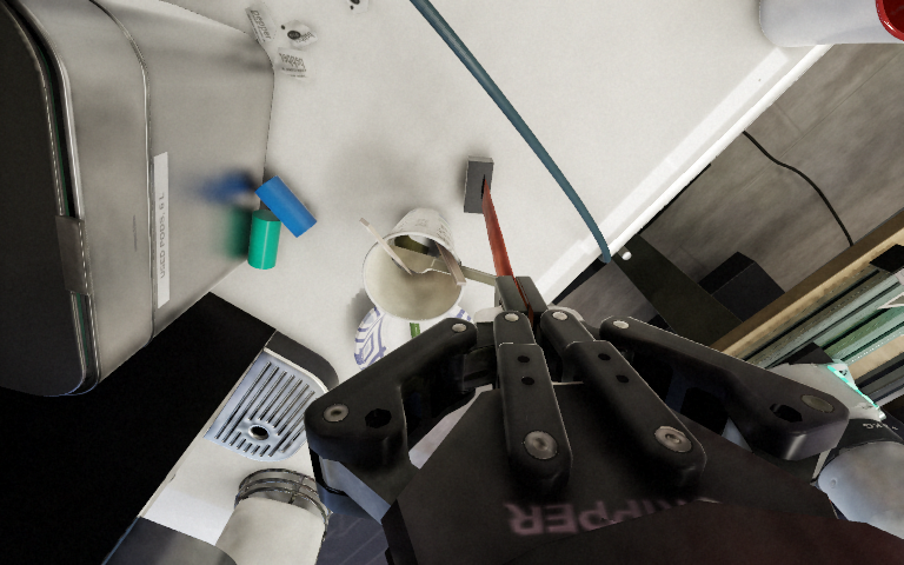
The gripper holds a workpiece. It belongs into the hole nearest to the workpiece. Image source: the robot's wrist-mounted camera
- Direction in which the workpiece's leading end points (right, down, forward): [0.01, -0.46, 0.89]
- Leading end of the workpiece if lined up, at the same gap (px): (484, 194)
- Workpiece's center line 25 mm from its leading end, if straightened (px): (485, 200)
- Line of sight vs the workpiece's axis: 15 degrees
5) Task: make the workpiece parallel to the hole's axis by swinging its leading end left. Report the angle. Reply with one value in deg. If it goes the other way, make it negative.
-1
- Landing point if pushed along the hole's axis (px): (482, 186)
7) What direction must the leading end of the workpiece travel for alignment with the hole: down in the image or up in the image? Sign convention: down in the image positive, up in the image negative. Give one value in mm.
1.3
